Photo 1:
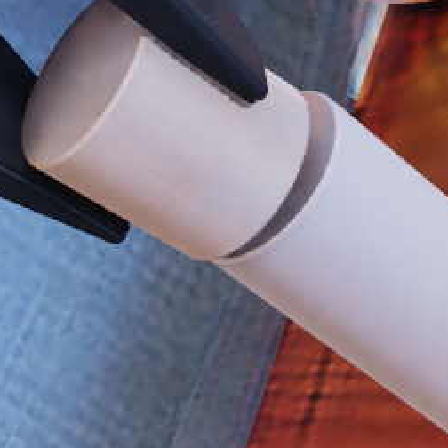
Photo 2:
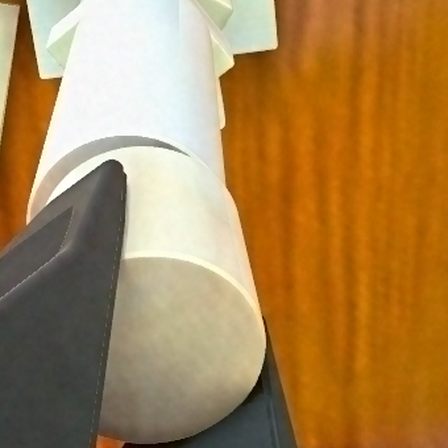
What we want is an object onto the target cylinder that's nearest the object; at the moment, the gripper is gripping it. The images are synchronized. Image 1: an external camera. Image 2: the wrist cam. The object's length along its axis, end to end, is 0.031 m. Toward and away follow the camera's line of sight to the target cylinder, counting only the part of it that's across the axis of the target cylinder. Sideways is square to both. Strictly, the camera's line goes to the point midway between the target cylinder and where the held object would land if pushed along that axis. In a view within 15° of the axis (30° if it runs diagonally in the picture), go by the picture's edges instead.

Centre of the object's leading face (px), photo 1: (243, 173)
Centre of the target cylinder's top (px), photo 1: (261, 173)
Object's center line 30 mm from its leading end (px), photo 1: (83, 76)
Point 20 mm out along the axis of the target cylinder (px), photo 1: (166, 101)
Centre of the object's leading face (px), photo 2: (139, 235)
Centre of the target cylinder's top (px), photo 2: (127, 227)
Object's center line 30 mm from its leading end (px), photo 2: (150, 352)
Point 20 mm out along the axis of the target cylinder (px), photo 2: (122, 291)
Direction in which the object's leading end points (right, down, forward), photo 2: [0.00, -0.54, 0.84]
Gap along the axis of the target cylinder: 0.29 cm
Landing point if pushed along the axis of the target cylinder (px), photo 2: (139, 226)
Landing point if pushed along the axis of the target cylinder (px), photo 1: (257, 183)
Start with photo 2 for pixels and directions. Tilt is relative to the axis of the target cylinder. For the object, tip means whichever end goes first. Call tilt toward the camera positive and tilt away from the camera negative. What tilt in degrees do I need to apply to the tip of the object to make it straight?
-4°
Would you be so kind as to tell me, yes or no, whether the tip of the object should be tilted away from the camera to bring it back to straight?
Yes
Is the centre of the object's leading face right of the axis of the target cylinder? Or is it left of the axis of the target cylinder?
Right
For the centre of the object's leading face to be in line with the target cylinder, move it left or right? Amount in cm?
Left, 0.18 cm
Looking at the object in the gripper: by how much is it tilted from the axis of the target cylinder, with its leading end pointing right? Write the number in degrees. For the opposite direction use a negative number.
-4
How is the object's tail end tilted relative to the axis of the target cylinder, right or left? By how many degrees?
Right, 4°
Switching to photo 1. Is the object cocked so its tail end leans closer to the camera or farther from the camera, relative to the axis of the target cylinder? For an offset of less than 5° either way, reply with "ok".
ok
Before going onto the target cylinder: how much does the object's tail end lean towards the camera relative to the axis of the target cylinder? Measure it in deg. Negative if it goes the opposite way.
-2
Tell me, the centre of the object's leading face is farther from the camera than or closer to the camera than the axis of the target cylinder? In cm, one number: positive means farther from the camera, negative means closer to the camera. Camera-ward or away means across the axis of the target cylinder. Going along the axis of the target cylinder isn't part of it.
-0.10
